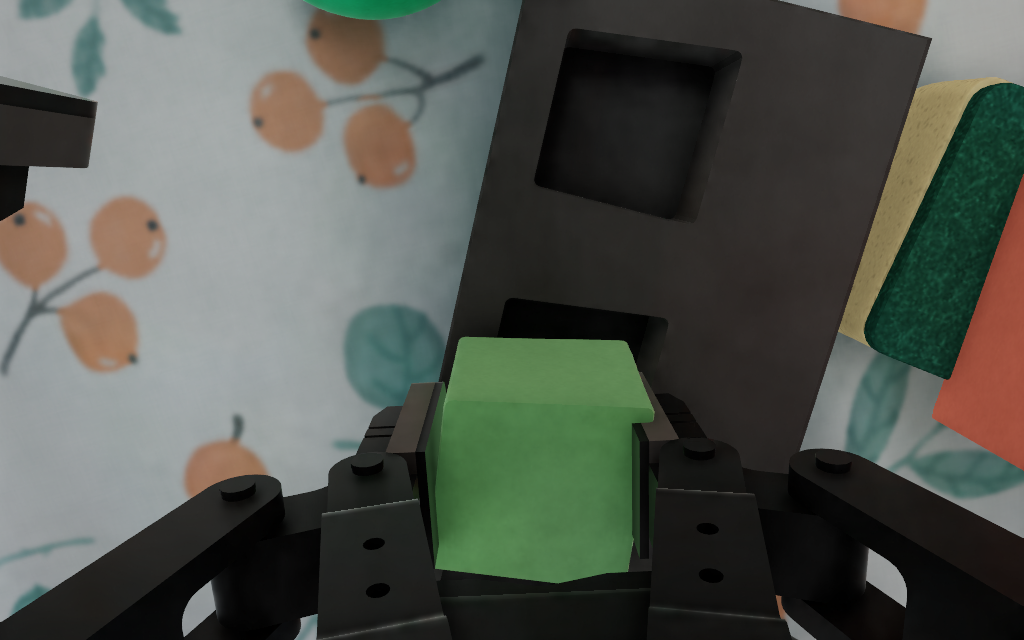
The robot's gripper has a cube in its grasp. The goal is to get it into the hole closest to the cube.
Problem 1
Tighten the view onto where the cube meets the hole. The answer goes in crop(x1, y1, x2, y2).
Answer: crop(200, 70, 700, 570)
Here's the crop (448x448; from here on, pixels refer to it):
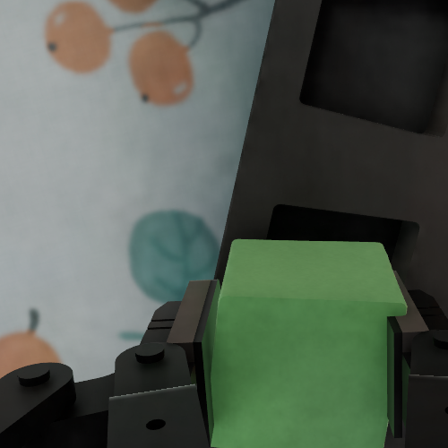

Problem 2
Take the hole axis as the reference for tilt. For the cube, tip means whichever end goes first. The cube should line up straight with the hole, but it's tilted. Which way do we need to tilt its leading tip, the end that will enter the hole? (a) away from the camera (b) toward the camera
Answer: a

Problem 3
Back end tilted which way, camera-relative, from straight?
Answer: Away from the camera.

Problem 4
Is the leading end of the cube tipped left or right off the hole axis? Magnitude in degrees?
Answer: 0 degrees

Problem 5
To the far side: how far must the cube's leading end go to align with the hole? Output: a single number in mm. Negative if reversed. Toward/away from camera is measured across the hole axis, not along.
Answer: -3.5
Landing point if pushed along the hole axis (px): (298, 295)

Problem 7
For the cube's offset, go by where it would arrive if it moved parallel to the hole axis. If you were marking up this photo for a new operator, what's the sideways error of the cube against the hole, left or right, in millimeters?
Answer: Left, 9.4 mm
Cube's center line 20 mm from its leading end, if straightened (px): (301, 331)
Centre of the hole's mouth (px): (331, 277)
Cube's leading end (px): (299, 304)
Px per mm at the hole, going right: 3.8

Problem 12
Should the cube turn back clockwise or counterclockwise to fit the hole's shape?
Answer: clockwise
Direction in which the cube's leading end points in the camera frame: [-0.01, -0.26, 0.96]
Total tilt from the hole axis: 5 degrees
